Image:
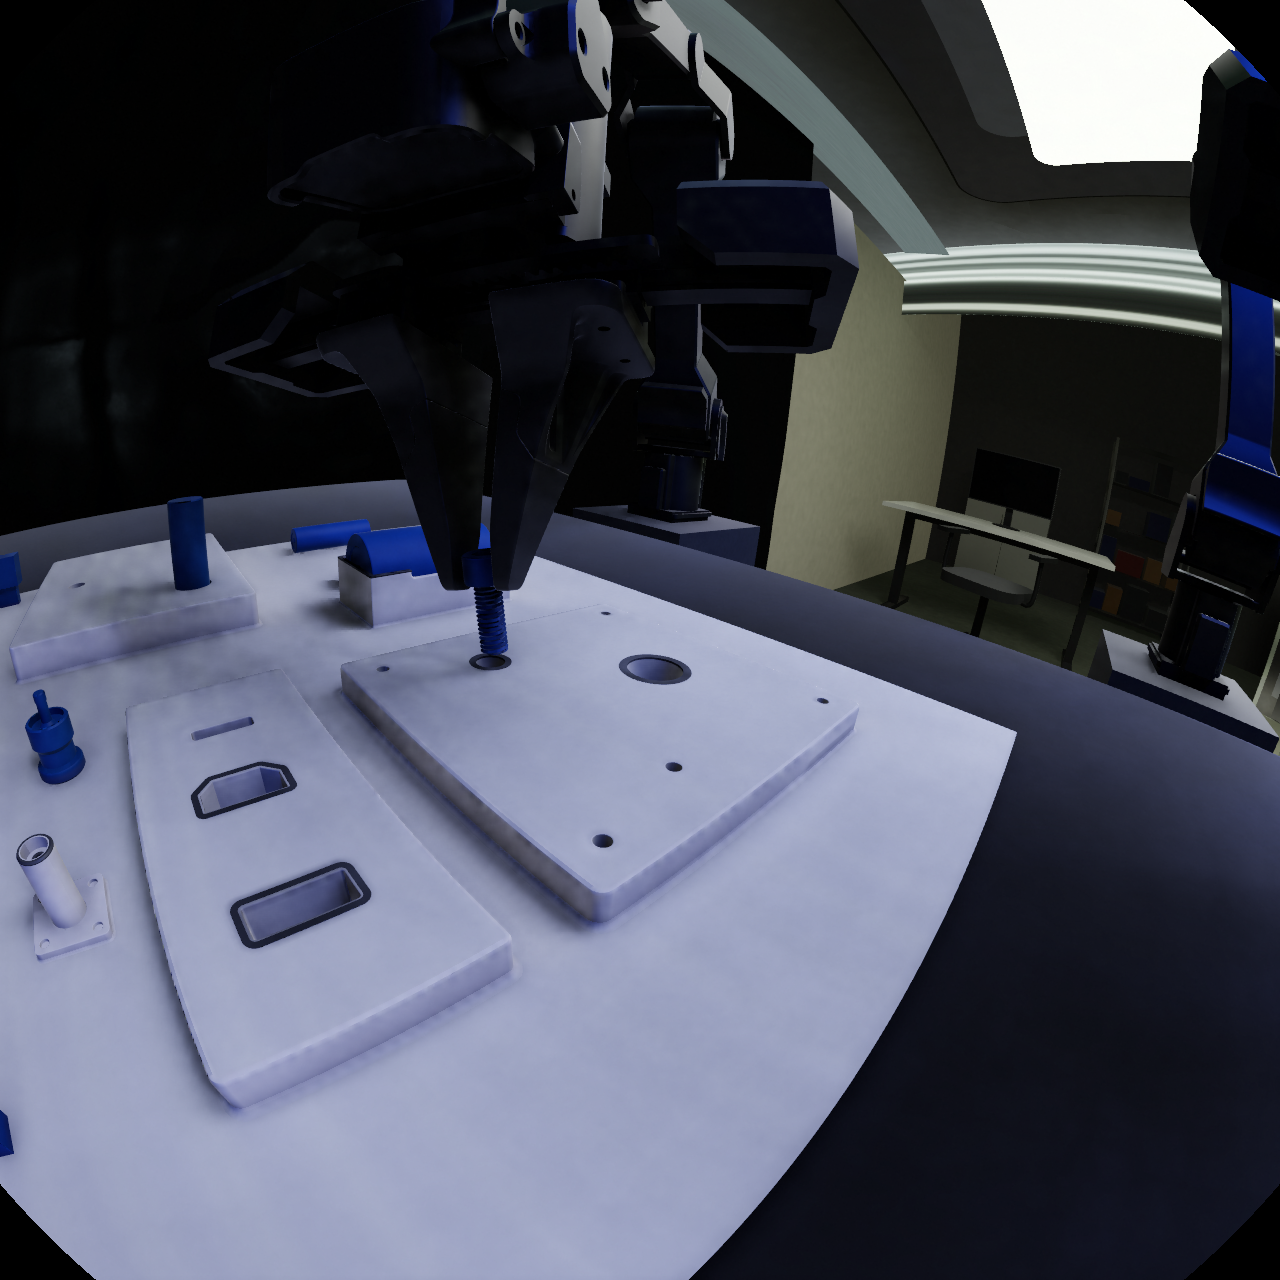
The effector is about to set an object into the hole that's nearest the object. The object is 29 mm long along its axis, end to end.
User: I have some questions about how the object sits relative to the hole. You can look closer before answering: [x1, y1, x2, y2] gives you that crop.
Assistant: [420, 530, 600, 710]
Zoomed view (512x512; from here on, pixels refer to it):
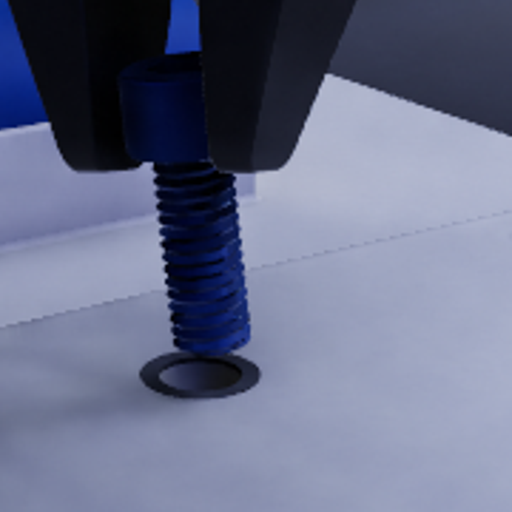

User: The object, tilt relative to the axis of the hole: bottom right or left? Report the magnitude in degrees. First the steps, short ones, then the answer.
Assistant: Bottom at [212, 341]
20 mm back along its center line: [191, 150]
If it were straight, that would be at [216, 149]
The difference has a component of 24.9 px left
At about 10.27 px/mm, that's 24.9 / 10.27 = 2.4 mm
Its top leans asin(2.4 / 20) = 7° that way, so its bottom points right
So: right, 7 deg

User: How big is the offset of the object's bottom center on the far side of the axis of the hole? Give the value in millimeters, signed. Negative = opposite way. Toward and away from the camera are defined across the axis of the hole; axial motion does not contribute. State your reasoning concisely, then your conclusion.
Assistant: Bottom at [212, 341], hole at [200, 373]
Gap along the axis ≈ 5.1 mm
Pushed straight in, it lands at [212, 387]
Its miss has a component of 13.9 px towards the camera
Scale that way ≈ 3.96 px/mm
Offset = 13.9 / 3.96 = 3.5 mm
So: -3.5
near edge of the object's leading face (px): [212, 357]
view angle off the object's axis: 68 deg
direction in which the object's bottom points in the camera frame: [0.02, 0.93, 0.37]
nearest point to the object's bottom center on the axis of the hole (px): [200, 328]
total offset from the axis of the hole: 3.7 mm
